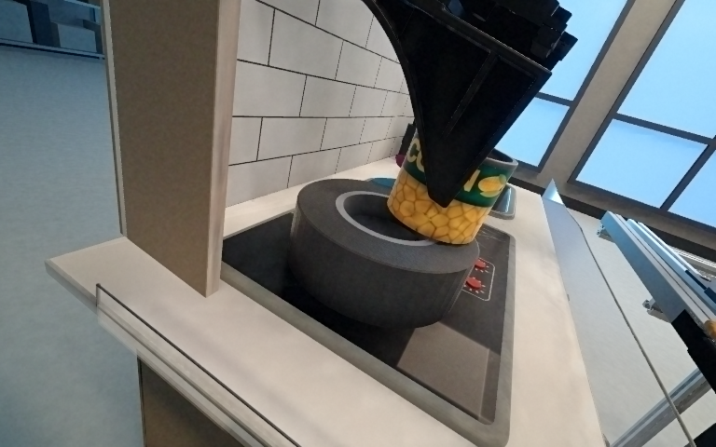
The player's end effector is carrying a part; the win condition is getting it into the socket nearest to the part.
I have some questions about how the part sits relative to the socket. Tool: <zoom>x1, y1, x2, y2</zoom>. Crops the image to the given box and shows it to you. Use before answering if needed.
<zoom>250, 70, 520, 340</zoom>
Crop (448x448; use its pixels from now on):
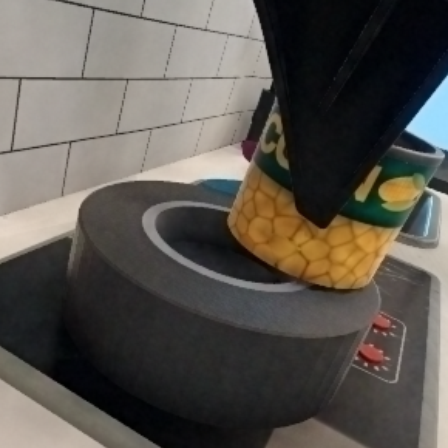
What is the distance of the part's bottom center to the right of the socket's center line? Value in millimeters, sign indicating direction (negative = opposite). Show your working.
Bottom at (298, 244), socket at (231, 240)
Gap along the axis ≈ 3.6 mm
Pushed straight in, it lands at (295, 252)
Its miss has a component of 64.1 px to the right
Scale that way ≈ 2.38 px/mm
Offset = 64.1 / 2.38 = 26.9 mm
Final answer: 26.9
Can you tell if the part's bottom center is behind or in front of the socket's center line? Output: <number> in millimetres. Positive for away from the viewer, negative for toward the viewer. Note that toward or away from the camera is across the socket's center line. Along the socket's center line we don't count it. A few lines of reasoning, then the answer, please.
Bottom at (298, 244), socket at (231, 240)
Gap along the axis ≈ 3.6 mm
Pushed straight in, it lands at (295, 252)
Its miss has a component of 11.3 px away from the viewer
Scale that way ≈ 0.88 px/mm
Offset = 11.3 / 0.88 = 12.8 mm
Final answer: 12.8
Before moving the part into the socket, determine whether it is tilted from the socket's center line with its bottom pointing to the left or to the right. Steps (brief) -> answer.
Bottom at (298, 244)
10 mm back along its center line: (308, 224)
If it were straight, that would be at (307, 224)
The difference has a component of 1.2 px to the right
At about 2.43 px/mm, that's 1.2 / 2.43 = 0.5 mm
Its upper end leans asin(0.5 / 10) = 3° that way, so its bottom points to the left
Final answer: left
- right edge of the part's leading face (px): (370, 275)
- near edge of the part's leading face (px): (291, 276)
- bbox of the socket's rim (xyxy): [154, 206, 307, 283]
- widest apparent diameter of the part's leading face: 155 px
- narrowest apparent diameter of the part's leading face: 56 px
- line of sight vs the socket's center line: 68°
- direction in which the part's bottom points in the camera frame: [-0.30, 0.84, 0.46]
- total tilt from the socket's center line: 3°
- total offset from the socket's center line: 29.8 mm
